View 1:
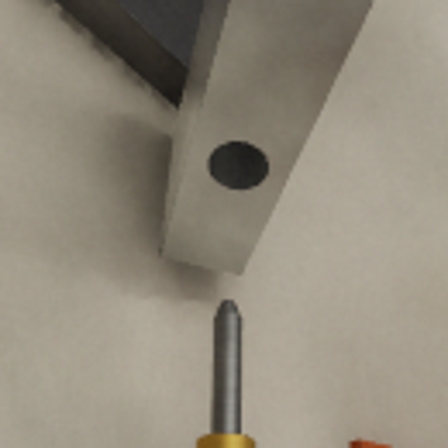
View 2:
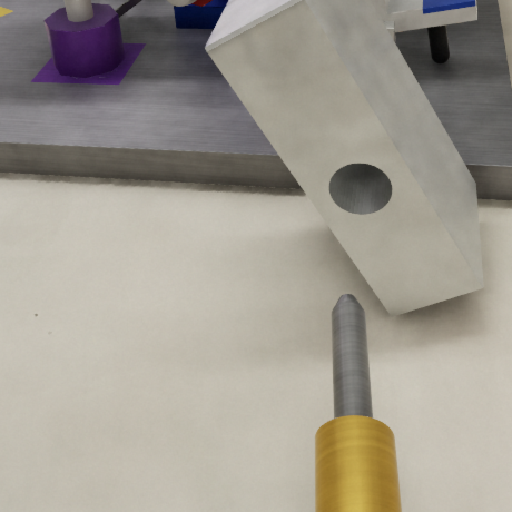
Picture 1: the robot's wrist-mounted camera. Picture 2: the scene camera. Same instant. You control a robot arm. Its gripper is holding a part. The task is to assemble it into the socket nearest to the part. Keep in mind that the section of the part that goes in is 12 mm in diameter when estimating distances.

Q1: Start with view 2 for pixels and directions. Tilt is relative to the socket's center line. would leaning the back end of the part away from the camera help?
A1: no
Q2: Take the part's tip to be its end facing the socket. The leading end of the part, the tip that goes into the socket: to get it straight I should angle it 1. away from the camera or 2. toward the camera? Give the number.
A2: 1
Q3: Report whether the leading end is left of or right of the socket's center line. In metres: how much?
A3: 0.000 m
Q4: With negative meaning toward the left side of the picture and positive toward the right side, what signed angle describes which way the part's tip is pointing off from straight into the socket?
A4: -7.0°
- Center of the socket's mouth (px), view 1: x=238, y=166
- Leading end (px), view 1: x=228, y=302
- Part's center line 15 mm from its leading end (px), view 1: x=227, y=372
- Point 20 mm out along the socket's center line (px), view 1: x=232, y=243
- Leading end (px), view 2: x=347, y=298
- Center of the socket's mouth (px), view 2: x=360, y=189
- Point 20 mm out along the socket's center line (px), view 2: x=353, y=248
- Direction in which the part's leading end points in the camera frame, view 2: [0.07, -0.62, 0.79]
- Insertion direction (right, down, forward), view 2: [0.19, -0.58, 0.79]
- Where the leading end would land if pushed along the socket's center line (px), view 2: x=360, y=189
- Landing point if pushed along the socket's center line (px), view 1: x=238, y=166
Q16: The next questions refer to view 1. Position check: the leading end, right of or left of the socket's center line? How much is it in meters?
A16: 0.000 m
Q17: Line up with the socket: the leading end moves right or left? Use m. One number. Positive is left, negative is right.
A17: 0.000
